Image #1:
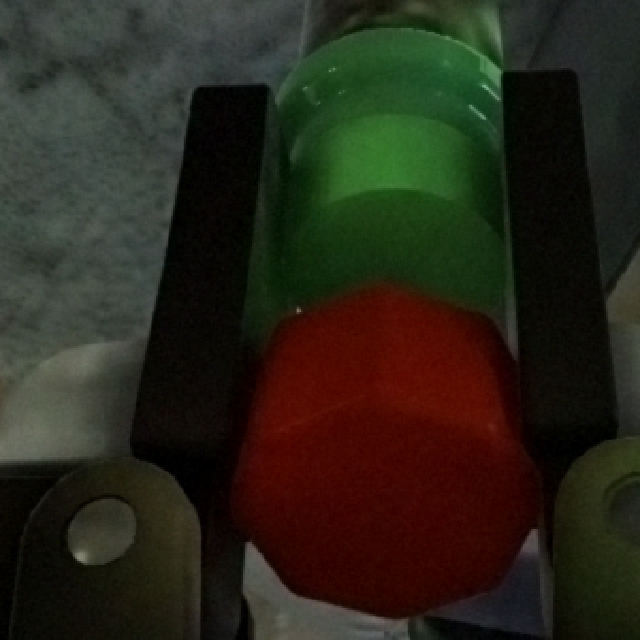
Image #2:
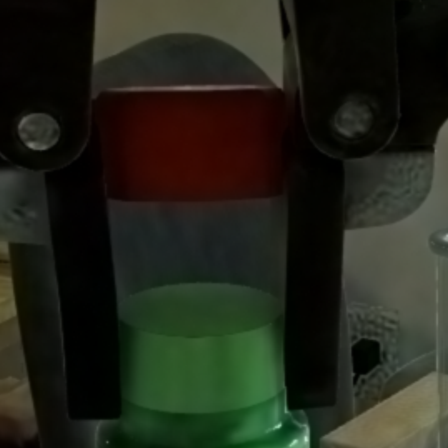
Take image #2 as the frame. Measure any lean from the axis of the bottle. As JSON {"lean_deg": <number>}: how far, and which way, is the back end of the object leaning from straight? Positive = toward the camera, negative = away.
{"lean_deg": -11}
